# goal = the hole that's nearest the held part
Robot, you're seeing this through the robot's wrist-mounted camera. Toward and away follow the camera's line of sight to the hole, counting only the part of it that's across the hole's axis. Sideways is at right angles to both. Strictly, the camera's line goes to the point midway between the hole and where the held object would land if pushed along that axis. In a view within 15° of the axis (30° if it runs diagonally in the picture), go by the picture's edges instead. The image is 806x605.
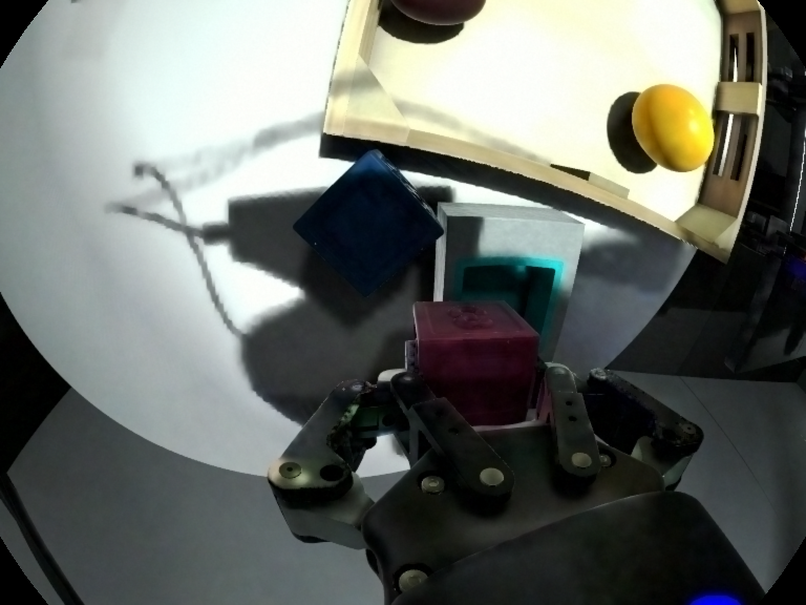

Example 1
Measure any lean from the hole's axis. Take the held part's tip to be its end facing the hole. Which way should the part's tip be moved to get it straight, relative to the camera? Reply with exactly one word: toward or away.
toward
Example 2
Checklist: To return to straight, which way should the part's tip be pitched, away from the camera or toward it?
The tip should be pitched 10° toward the camera.
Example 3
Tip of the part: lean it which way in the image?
Right
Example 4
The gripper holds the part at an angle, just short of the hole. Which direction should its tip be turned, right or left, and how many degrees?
Right, 4 degrees
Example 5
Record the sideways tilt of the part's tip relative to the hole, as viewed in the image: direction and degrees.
Left, 4°
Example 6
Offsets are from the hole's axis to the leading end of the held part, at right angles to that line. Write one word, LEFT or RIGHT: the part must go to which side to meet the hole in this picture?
RIGHT
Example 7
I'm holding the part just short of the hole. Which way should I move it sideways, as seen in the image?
Right.
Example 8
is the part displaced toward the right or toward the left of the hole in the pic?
toward the left
